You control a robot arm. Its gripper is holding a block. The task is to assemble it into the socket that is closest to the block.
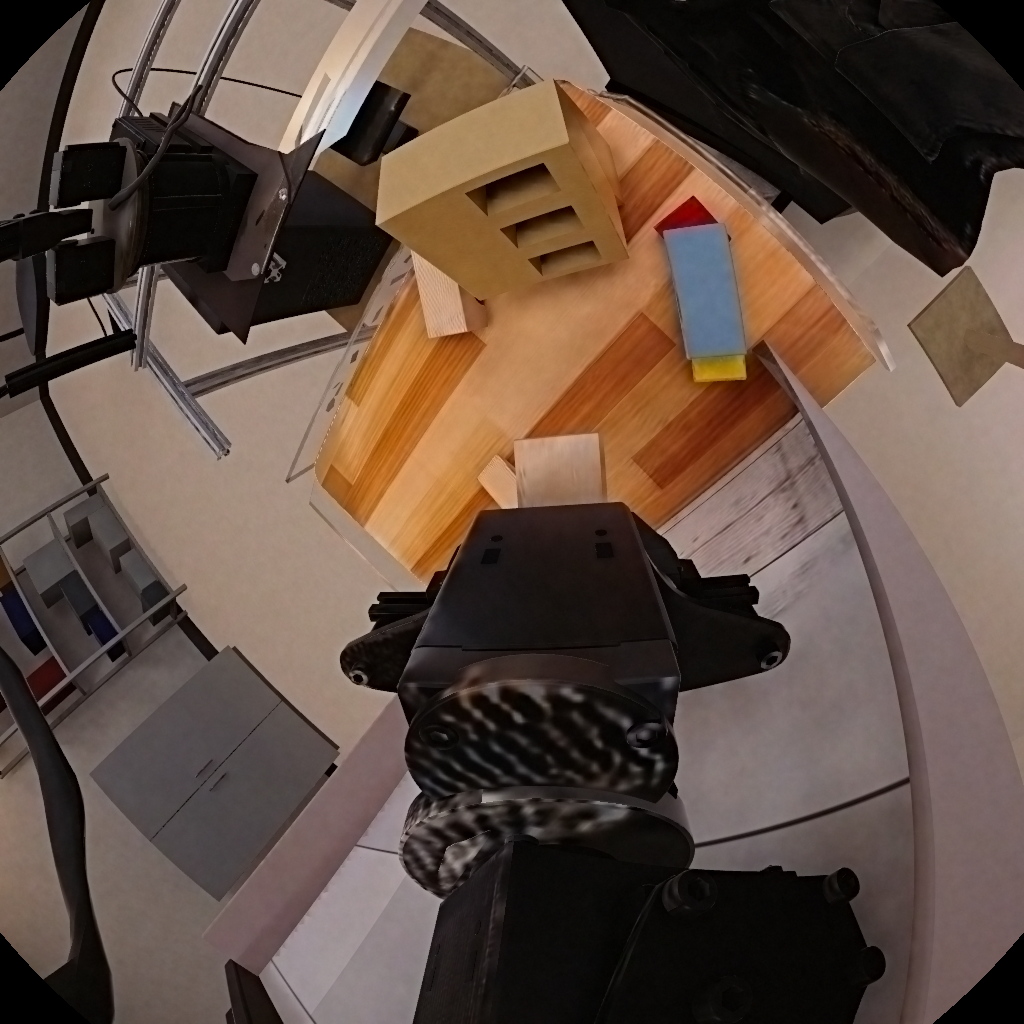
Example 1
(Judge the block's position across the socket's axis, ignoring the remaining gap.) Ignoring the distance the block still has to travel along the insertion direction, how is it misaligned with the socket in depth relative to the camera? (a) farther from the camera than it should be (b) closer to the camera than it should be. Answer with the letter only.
b
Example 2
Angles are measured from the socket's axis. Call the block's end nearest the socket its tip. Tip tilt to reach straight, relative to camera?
7.3° away from the camera.
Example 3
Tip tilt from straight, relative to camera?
7.3° toward the camera.
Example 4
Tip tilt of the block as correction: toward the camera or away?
As correction, the tip should be tilted 7.3° away from the camera.
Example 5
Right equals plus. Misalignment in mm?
-3 mm
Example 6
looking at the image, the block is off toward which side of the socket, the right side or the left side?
the left side
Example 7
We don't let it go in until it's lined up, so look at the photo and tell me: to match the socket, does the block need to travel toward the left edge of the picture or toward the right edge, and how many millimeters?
Toward the right edge, 3 mm
